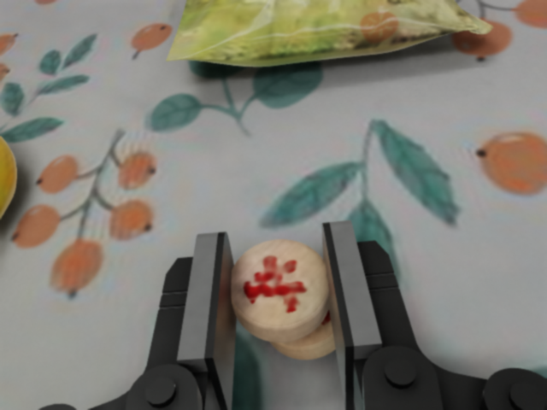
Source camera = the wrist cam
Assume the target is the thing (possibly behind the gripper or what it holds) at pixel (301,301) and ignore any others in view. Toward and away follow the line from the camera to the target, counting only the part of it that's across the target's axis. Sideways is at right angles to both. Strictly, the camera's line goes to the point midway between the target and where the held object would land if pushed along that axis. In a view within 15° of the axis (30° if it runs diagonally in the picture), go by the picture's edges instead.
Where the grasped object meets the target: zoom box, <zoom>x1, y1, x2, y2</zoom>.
<zoom>210, 190, 430, 410</zoom>
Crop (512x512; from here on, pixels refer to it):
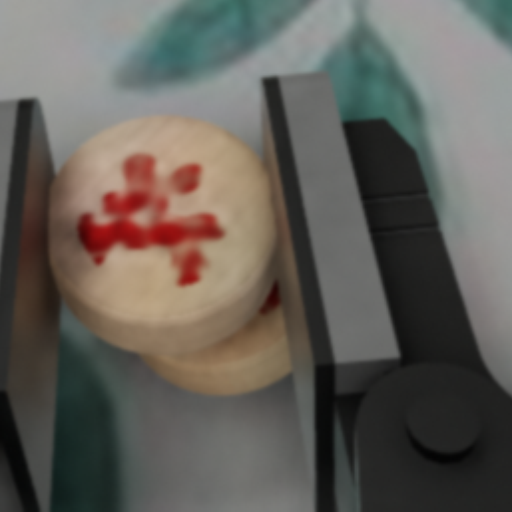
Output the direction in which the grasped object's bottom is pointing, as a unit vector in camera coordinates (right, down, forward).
[0.09, 0.62, 0.78]
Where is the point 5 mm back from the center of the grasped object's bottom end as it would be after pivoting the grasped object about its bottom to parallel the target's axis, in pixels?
(156, 230)
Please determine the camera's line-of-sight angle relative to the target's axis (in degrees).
29 degrees
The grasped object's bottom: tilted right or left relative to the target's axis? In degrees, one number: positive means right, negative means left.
-8
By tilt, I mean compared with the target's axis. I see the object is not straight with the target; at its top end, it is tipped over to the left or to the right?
It is tipped to the right.
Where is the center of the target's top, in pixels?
(212, 260)
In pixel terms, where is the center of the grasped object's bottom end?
(166, 252)
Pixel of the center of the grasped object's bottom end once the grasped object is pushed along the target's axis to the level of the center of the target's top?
(175, 269)
